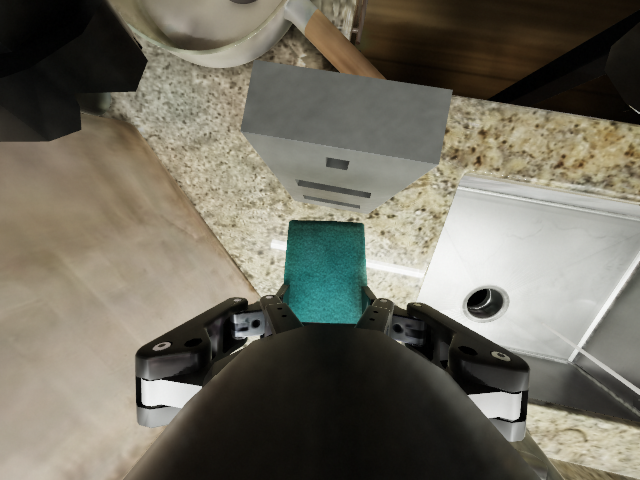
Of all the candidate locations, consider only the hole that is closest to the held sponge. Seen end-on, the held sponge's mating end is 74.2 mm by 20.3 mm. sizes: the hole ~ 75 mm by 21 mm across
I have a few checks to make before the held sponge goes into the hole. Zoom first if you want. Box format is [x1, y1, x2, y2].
[220, 150, 440, 370]
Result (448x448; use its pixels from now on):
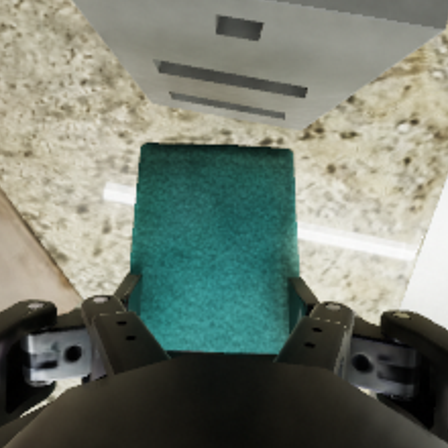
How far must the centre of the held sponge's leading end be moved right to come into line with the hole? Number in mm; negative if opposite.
0
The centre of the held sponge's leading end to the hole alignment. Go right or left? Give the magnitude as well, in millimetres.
0 mm
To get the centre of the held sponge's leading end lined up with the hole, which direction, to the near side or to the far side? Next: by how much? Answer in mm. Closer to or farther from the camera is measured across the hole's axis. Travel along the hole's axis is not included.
Hard to tell from this view: somewhere between 3 mm to the near side and 12 mm to the far side. A closer look or another angle would help.
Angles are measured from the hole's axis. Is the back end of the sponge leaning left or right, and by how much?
Right, 9°
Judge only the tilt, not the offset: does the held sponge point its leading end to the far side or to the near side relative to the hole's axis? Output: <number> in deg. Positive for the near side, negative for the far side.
-15
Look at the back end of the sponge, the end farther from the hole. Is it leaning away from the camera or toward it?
Toward it
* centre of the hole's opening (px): (231,79)
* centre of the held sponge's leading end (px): (218,149)
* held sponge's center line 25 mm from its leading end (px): (217,201)
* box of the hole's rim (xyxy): [153, 61, 307, 98]
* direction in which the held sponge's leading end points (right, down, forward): [0.02, -0.96, 0.26]
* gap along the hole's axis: 34 mm
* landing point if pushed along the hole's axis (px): (231,80)
